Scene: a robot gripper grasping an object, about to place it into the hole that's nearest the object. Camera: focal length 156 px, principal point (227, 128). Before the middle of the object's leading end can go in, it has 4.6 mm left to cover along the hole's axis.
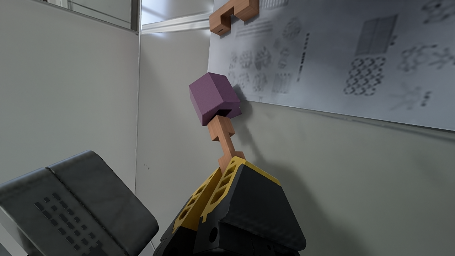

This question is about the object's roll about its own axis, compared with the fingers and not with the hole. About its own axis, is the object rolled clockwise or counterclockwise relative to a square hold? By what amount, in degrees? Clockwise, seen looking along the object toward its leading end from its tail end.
Hard to tell from this view: somewhere between 10 deg clockwise and 17 deg counterclockwise. I'd look again from closer, or from another side.

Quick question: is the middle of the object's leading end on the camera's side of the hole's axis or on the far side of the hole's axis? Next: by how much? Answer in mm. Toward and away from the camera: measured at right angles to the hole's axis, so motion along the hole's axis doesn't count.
Unclear from this view: somewhere between 2.0 mm to the camera's side and 10.0 mm to the far side. A closer look or another angle would help.

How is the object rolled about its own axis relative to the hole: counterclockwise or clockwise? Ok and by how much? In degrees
Hard to tell from this view: somewhere between 16 deg clockwise and 12 deg counterclockwise. A closer look or another angle would help.

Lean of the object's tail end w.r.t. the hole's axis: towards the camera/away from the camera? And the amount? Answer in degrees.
Towards, 9 deg
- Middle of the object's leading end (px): (218, 121)
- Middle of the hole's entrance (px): (221, 114)
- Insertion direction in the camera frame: [-0.42, -0.85, 0.32]
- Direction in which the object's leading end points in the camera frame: [-0.31, -0.83, 0.47]
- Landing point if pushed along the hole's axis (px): (216, 117)
